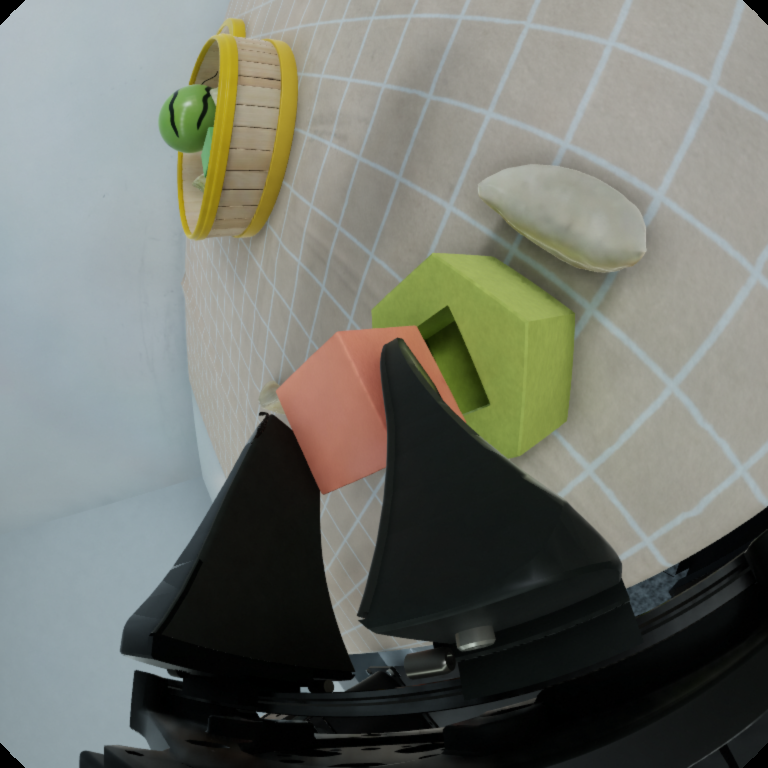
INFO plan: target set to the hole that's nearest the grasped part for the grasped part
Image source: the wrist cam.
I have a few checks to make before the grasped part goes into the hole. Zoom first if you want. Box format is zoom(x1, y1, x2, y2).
zoom(220, 250, 530, 560)
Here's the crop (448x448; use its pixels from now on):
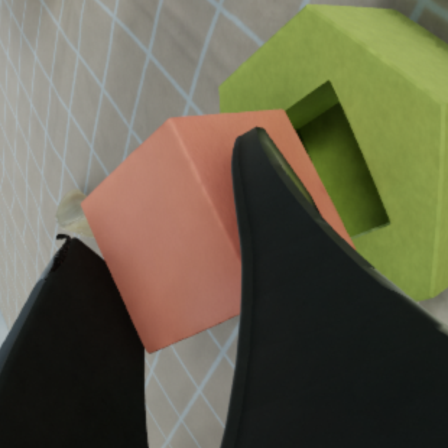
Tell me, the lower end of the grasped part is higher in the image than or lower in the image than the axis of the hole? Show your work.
Leading end at (266, 211), hole at (311, 176)
Gap along the axis ≈ 14.5 mm
Pushed straight in, it lands at (309, 197)
Its miss has a component of 19.3 px toward the bottom of the picture
Scale that way ≈ 4.04 px/mm
Offset = 19.3 / 4.04 = 4.8 mm
So: Lower
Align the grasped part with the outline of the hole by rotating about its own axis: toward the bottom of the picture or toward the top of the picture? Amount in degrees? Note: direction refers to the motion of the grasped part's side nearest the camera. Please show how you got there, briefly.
Across its leading end, its midline runs from (233, 146) to (300, 279)
Matched to the hole, that would run from (237, 143) to (295, 281)
So it's rolled about 5° toward the top of the picture
So: 5 deg down
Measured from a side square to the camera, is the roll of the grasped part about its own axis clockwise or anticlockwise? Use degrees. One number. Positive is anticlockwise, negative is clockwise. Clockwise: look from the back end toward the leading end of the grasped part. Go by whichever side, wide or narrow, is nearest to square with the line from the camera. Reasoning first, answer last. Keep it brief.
Across its leading end, its midline runs from (233, 146) to (300, 279)
Square to the camera, that would run from (242, 140) to (289, 282)
So it's rolled about 11° anticlockwise
So: +11
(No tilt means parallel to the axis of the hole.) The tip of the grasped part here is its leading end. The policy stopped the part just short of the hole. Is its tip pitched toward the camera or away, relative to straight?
Its tip is pitched away from the camera.
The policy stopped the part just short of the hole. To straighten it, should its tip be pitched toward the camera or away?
Its tip should be pitched toward the camera.
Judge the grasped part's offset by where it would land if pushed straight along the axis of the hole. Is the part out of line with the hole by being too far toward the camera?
No
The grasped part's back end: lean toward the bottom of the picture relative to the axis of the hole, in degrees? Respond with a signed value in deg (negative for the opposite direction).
0
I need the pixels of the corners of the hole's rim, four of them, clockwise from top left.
(246, 139), (329, 78), (391, 225), (294, 260)
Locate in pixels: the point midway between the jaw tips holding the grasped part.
(176, 218)
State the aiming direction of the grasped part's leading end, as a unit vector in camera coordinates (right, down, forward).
[0.63, -0.17, 0.76]
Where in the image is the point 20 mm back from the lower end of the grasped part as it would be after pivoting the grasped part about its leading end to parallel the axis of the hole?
(195, 234)
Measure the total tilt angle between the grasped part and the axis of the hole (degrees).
13
